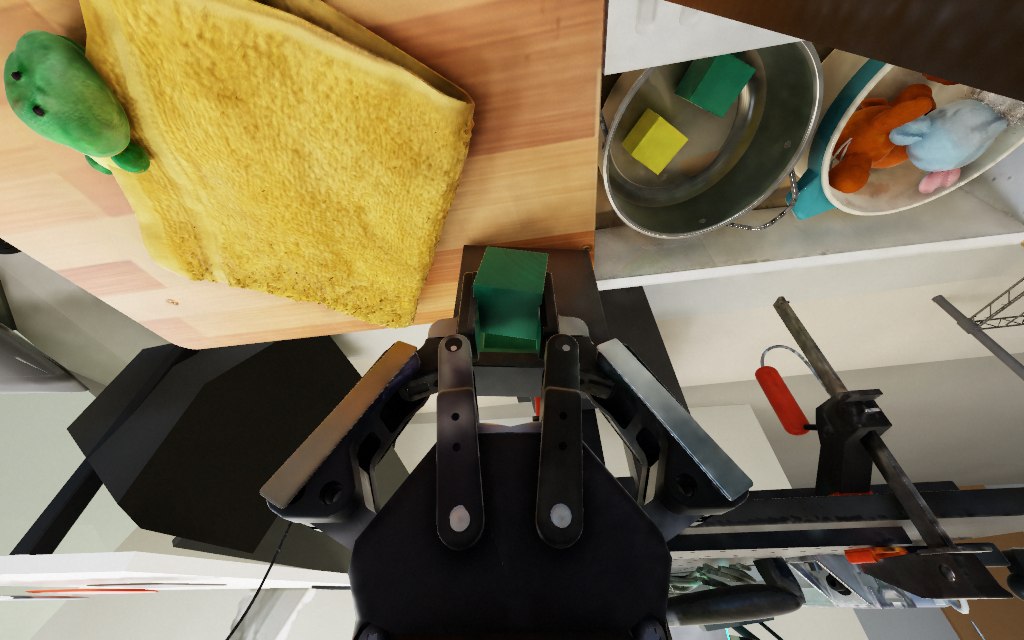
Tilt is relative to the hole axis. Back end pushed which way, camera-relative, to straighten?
Toward the camera.

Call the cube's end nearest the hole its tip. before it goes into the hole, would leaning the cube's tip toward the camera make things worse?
yes

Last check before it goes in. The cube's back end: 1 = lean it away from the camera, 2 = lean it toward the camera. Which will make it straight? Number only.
2

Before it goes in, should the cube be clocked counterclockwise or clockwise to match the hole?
counterclockwise

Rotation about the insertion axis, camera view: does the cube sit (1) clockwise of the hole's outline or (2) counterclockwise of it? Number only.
1

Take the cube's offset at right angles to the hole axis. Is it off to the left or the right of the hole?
left

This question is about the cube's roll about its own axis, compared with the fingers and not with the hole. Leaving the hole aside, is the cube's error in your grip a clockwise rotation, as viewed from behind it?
Yes

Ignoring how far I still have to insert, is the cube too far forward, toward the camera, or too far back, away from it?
It's too far forward.

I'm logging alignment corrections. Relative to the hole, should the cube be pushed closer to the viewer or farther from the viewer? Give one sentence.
It should be pushed farther from the viewer.
